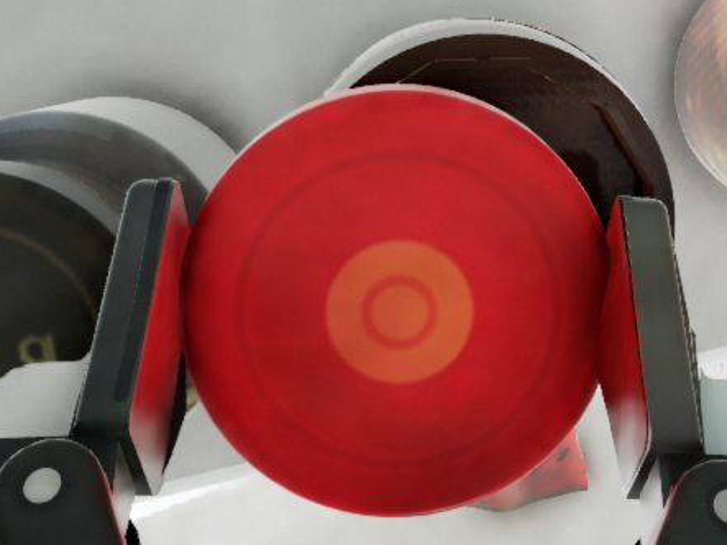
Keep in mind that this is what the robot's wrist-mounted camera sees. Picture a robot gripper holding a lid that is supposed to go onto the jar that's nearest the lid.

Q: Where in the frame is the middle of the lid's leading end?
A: (398, 292)
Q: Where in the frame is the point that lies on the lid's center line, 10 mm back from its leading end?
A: (399, 310)
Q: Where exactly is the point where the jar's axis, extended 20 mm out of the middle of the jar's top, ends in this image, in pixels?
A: (499, 264)
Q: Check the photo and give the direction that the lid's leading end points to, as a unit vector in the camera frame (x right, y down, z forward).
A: [-0.06, -0.13, 0.99]
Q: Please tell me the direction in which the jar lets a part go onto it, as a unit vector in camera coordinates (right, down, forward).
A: [-0.04, -0.11, 0.99]
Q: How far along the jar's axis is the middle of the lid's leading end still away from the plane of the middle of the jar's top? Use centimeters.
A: Unclear when looking along the axis: about 0.00 to 1.70 cm. A side view would help.
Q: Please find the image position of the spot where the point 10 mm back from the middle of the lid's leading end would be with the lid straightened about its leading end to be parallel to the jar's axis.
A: (398, 309)
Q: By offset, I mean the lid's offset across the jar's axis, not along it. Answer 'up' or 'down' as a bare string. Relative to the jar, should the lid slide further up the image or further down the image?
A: up
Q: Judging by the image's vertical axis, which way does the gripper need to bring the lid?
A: Up
